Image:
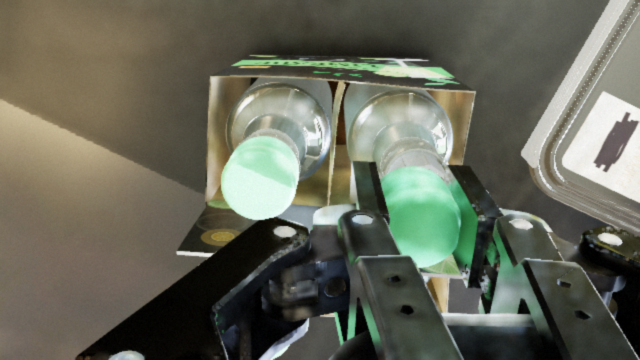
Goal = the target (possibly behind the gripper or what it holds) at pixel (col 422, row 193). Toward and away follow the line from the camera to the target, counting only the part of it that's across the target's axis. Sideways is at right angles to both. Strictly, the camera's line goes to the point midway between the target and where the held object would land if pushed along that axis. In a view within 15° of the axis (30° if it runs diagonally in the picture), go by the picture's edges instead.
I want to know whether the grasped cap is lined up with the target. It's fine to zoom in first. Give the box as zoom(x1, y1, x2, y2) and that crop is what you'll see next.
zoom(320, 100, 500, 280)
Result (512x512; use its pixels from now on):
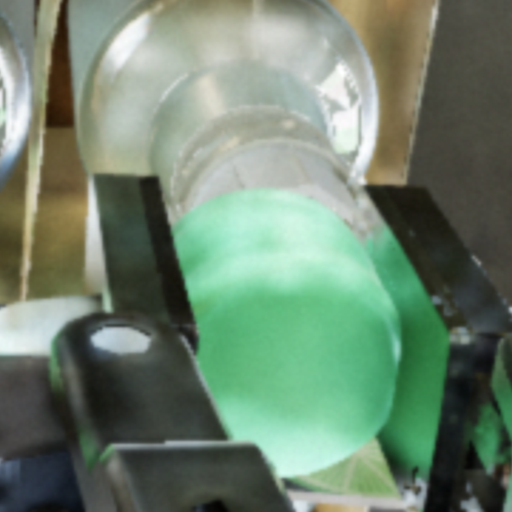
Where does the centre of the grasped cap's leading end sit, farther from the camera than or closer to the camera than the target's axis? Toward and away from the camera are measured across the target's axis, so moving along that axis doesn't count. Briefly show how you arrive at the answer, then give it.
Leading end at [253, 292], target at [290, 264]
Gap along the axis ≈ 12.7 mm
Pushed straight on, it lands at [239, 253]
Its miss has a component of 29.4 px closer to the camera
Scale that way ≈ 7.89 px/mm
Offset = 29.4 / 7.89 = 3.7 mm
So: closer
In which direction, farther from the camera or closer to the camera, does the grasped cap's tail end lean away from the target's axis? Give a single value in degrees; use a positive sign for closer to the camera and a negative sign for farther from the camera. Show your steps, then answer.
Leading end at [253, 292]
10 mm back along its center line: [269, 335]
If it were straight, that would be at [265, 327]
The difference has a component of 9.6 px farther from the camera
At about 8.83 px/mm, that's 9.6 / 8.83 = 1.1 mm
Its tail end leans asin(1.1 / 10) = 6° that way, so its leading end points closer to the camera
So: -6
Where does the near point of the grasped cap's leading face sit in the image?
[214, 195]
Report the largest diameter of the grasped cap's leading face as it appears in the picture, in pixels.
231 px
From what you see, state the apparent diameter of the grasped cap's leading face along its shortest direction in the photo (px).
200 px
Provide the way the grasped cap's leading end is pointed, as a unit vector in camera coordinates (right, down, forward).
[-0.02, -0.42, 0.91]
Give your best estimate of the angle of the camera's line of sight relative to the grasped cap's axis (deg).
29°
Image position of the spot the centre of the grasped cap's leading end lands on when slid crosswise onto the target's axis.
[308, 304]
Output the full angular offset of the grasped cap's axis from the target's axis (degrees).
6°
